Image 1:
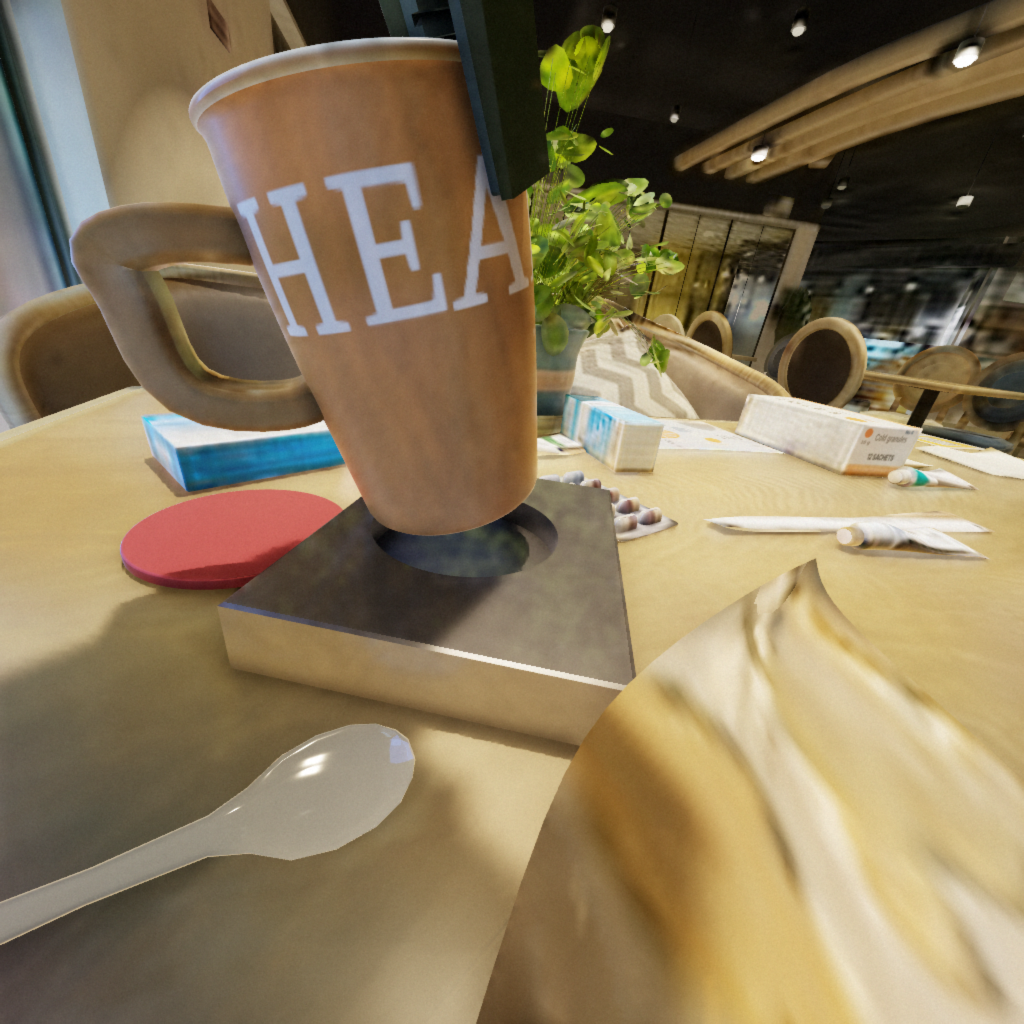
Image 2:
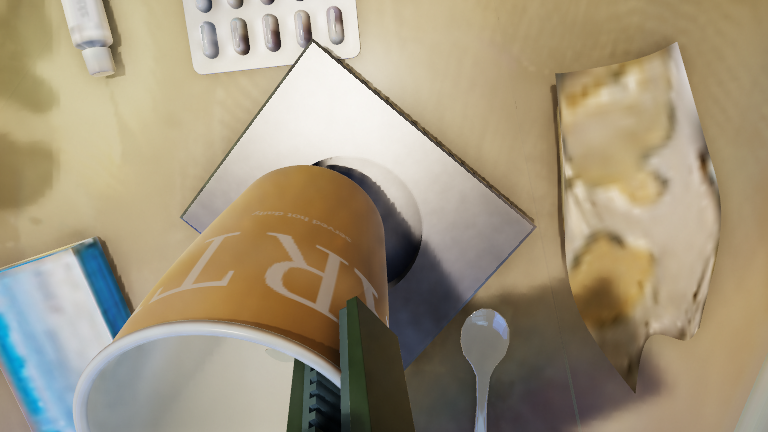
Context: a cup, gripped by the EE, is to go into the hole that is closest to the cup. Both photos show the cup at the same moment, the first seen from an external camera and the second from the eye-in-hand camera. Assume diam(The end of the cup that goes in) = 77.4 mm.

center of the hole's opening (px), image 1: [467, 525]
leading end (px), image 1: [454, 487]
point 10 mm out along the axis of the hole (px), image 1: [469, 503]
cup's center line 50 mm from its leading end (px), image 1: [428, 376]
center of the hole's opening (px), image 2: [347, 230]
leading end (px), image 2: [310, 232]
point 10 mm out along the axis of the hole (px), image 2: [345, 234]
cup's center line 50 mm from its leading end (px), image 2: [288, 289]
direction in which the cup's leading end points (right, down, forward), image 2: [0.05, -0.46, 0.89]
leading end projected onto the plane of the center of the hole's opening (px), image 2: [314, 227]
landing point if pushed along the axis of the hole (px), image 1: [453, 507]
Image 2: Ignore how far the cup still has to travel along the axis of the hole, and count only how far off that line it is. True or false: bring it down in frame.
True
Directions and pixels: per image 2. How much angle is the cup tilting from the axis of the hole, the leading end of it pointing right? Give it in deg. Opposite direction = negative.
-1
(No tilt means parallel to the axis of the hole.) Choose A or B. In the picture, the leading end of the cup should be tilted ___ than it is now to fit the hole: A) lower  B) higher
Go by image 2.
A
